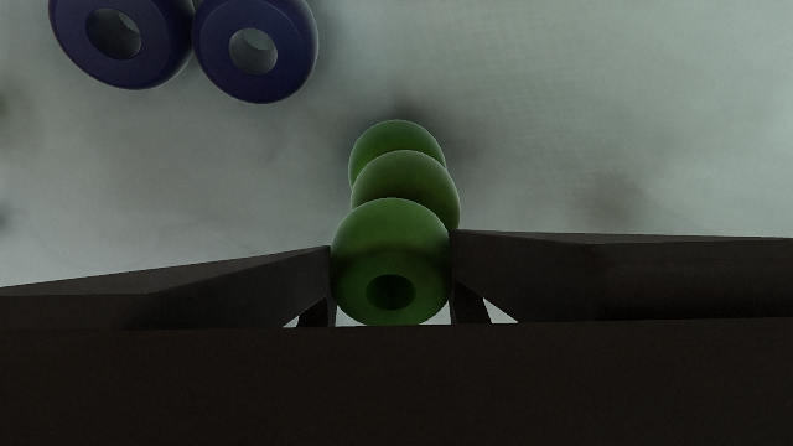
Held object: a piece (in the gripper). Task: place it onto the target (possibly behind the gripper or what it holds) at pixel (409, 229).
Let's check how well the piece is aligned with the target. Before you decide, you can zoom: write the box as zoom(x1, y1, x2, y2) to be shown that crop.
zoom(250, 110, 480, 340)
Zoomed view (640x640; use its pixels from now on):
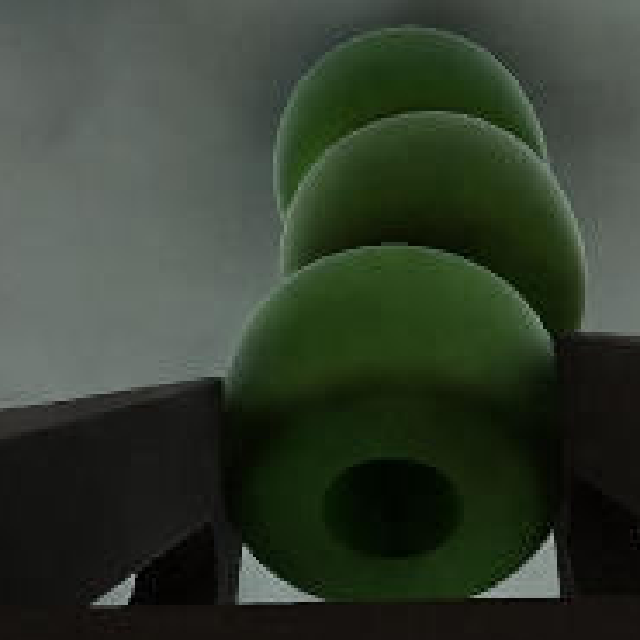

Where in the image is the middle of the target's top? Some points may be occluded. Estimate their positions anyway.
(443, 333)

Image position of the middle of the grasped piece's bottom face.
(395, 359)

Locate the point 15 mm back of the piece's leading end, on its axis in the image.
(392, 479)

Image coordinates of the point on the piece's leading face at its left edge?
(249, 375)

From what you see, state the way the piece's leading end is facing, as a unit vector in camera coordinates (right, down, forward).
[0.01, -0.60, 0.80]

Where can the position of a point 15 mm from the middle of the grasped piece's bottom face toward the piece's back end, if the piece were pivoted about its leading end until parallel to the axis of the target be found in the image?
(414, 481)

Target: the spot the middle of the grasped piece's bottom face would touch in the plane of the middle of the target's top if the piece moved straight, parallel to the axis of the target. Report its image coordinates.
(391, 333)

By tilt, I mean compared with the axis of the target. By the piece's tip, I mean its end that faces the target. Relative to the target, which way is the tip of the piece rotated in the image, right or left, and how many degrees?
Right, 6 degrees

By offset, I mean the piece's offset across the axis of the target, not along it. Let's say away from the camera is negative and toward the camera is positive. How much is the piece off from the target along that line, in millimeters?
+1 mm

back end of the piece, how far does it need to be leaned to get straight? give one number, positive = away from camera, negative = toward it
+2°

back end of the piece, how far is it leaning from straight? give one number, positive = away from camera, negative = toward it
-2°

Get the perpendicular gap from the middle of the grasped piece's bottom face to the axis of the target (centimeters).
0.5 cm
